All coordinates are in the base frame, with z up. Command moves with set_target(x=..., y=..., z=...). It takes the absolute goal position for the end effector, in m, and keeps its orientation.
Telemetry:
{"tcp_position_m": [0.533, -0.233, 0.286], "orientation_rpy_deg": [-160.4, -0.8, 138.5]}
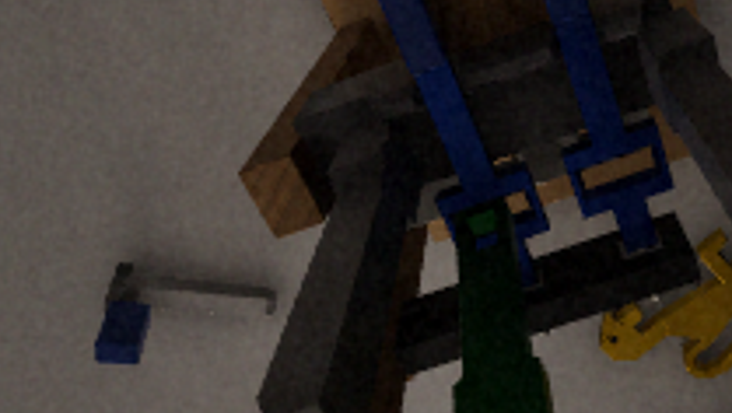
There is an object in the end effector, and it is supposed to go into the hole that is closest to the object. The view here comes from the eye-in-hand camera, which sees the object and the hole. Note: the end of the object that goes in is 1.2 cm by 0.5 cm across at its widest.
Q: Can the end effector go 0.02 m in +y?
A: set_target(x=0.533, y=-0.213, z=0.286)
